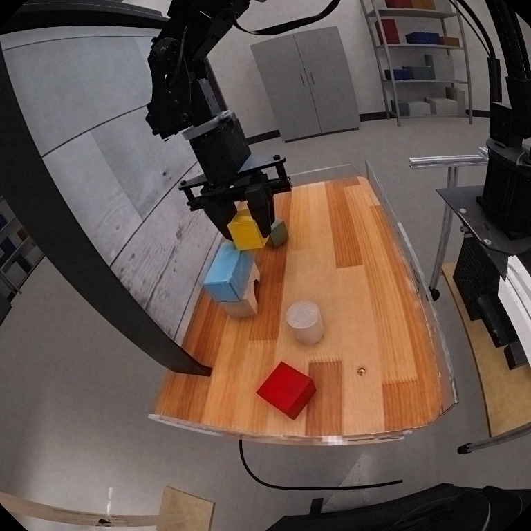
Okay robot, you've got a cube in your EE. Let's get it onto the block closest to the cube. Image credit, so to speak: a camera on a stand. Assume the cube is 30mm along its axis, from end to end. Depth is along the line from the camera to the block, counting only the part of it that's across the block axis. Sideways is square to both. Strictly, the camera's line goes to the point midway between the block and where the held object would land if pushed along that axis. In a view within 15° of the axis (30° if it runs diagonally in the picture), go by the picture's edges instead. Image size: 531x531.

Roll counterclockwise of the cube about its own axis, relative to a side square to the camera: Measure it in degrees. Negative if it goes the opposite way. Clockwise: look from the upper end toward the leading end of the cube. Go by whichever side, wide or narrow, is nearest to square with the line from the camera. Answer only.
-26
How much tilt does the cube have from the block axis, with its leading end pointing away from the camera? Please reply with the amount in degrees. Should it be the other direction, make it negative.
-5
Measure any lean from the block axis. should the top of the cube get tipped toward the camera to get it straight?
yes
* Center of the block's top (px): [225, 259]
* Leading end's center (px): [254, 241]
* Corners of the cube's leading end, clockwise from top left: [245, 235], [271, 231], [264, 248], [237, 251]
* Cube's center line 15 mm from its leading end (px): [249, 228]
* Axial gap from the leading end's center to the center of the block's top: 3.4 mm
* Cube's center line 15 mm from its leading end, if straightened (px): [249, 229]
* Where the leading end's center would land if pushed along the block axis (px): [255, 243]
